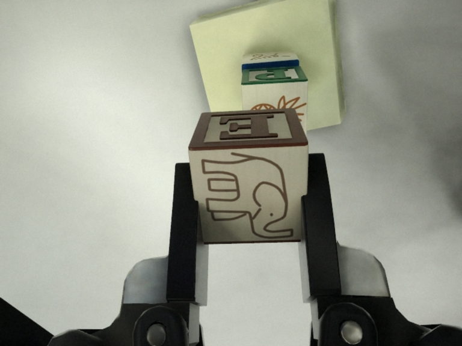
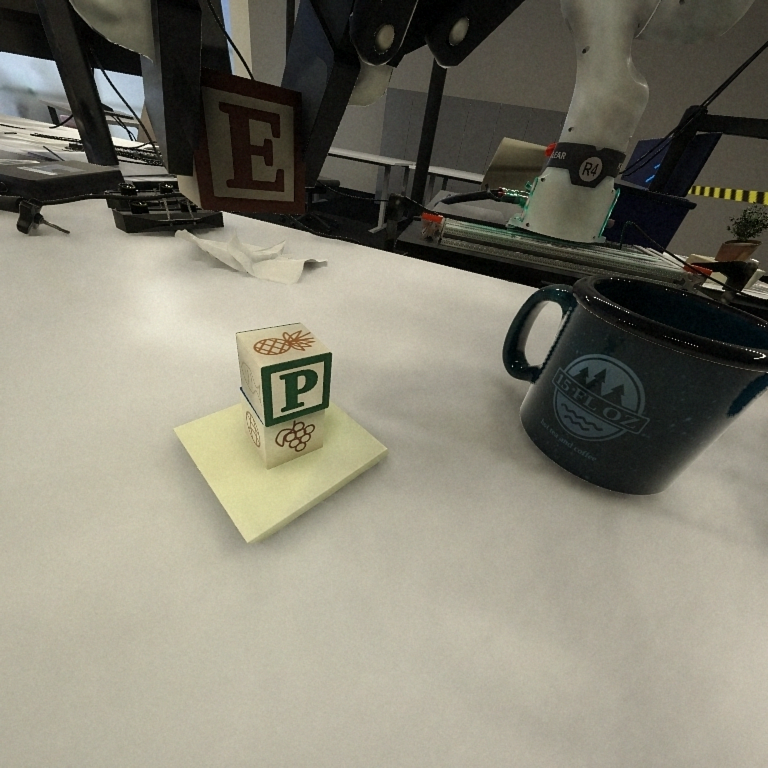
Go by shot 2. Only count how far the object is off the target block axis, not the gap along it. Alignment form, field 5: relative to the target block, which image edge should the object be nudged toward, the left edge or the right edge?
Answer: Right edge
